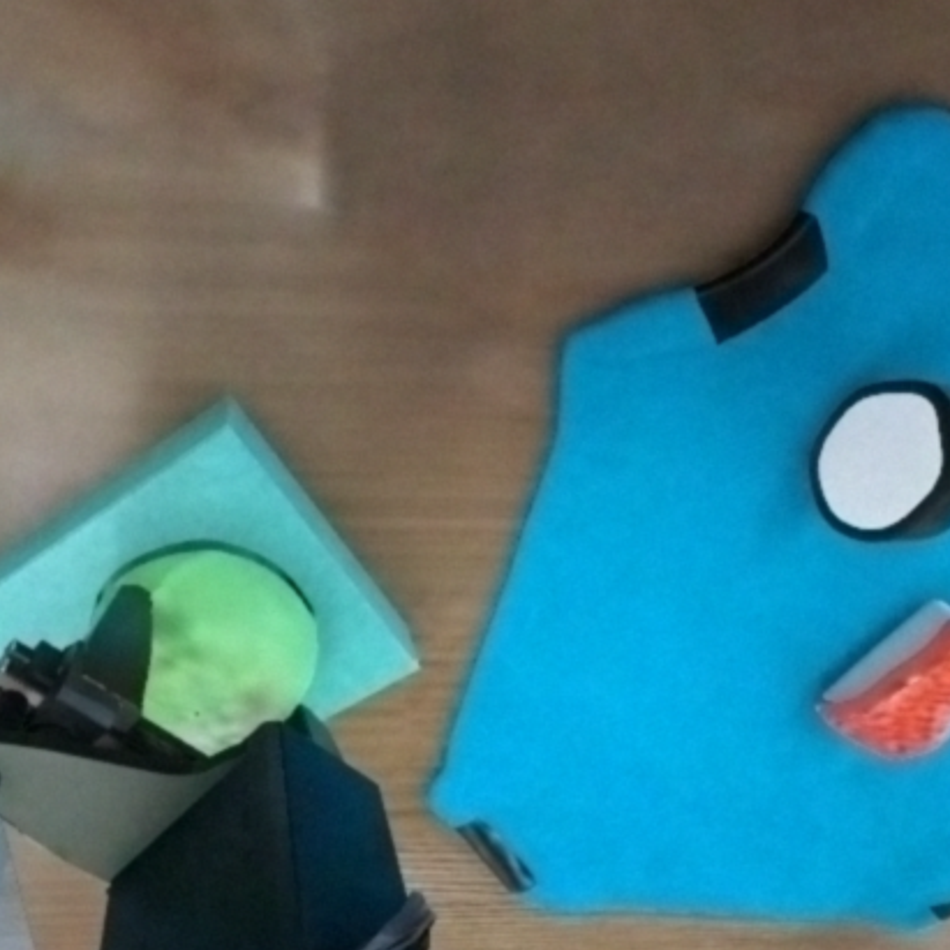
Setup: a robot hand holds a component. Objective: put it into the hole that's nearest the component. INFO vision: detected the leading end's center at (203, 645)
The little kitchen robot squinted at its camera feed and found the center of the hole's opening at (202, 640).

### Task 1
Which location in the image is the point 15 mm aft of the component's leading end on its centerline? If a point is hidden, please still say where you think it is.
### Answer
(199, 680)
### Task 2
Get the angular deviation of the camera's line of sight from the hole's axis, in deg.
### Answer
38 degrees
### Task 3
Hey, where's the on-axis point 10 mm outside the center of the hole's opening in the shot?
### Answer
(200, 661)
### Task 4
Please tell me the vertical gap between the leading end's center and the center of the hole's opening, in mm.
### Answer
7.2 mm
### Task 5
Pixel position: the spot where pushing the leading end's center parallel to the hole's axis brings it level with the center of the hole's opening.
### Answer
(204, 630)
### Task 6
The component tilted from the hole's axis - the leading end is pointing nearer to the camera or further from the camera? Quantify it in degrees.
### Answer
0 degrees
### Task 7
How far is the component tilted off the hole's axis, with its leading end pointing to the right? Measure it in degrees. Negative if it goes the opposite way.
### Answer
1
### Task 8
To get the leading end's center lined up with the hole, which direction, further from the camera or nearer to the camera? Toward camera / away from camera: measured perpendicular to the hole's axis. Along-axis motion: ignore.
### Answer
further
